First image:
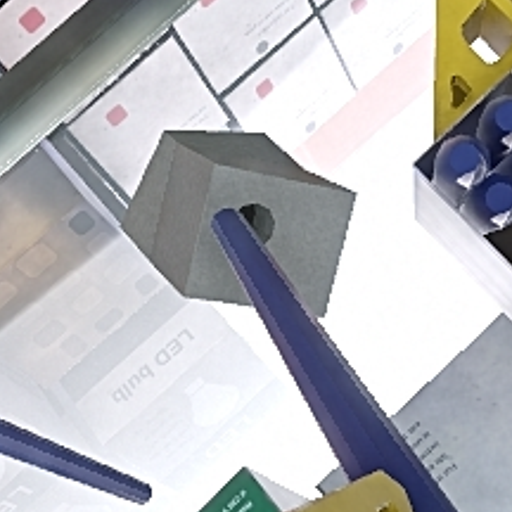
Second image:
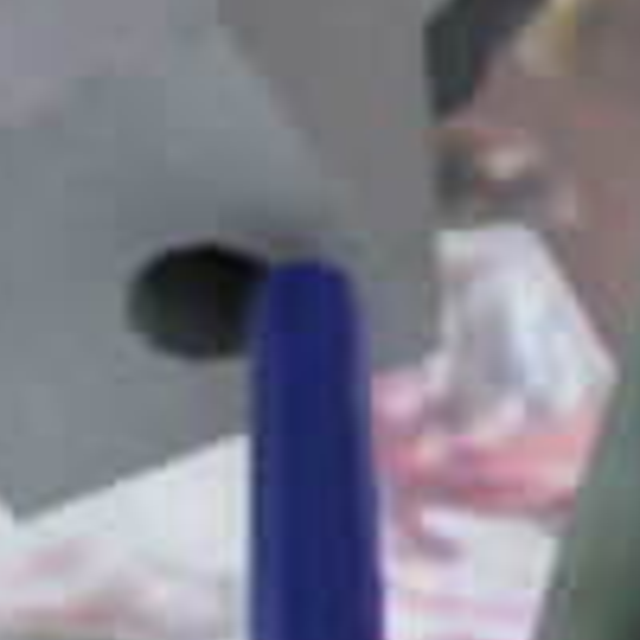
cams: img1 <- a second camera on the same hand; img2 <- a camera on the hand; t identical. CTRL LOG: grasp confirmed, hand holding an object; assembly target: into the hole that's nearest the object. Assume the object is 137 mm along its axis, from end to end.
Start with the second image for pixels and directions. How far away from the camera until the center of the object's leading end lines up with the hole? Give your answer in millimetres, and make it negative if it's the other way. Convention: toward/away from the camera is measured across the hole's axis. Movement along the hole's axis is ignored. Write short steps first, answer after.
The second image: leading end at (306,310), hole at (205,304)
The first image: leading end at (227,223), hole at (252,226)
Let g be the gap along the axis, d the offset away from the second image's camera, and s the offset to the right in the second image
s ≈ 7.0 mm
In the second image it looks 0.3 mm out along the axis: 0.7 g + 0.71 d - 0.02 s = 0.3
In the first image it looks 2.7 mm across the axis (down is positive): -0.99 d - 0.13 s = 2.7
Solving: g = 4.3 mm, d = -3.6 mm
Final answer: 3.6

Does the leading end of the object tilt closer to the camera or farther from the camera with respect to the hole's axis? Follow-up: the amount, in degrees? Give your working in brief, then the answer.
If it were straight, the object would be seen about 45° from end-on
It's seen about 36° from end-on
Its tail end leans 45 - 36 = 9° closer to the camera, so its leading end points farther from the camera
Final answer: 9 degrees farther
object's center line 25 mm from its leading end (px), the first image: (252,263)
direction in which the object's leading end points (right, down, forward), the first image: [-0.26, -0.35, 0.90]
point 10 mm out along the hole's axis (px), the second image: (205,411)
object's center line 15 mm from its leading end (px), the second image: (310,453)
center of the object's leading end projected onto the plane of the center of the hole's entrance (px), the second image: (304,263)
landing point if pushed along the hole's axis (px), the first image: (222,219)
